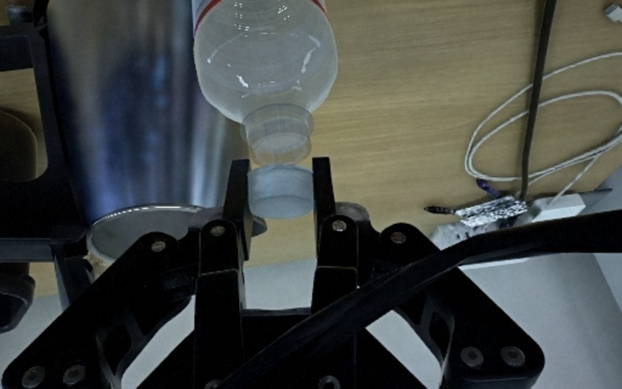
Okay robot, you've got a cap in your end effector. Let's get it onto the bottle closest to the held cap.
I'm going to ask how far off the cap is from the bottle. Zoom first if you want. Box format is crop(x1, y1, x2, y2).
crop(210, 110, 340, 240)
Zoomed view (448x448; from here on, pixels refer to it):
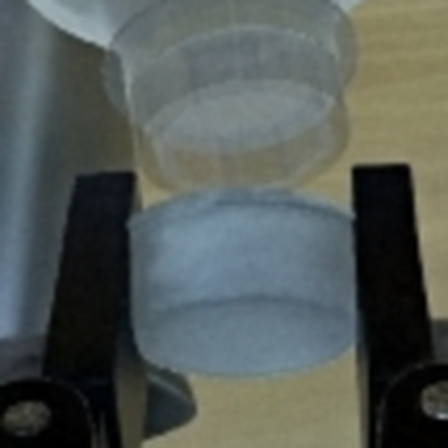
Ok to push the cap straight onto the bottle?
No. Swing the cap's tail end 6° to the right and 6° nearer to the camera, pivoting on its leading end. Move the cap 2 mm nearer to the camera. Then slide it straight on.
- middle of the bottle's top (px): (244, 146)
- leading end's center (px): (243, 242)
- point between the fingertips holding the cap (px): (246, 231)
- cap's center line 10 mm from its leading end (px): (245, 323)
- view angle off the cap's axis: 66°
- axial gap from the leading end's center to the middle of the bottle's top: 11 mm
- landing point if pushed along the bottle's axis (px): (230, 159)
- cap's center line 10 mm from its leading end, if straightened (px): (255, 318)
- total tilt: 9°
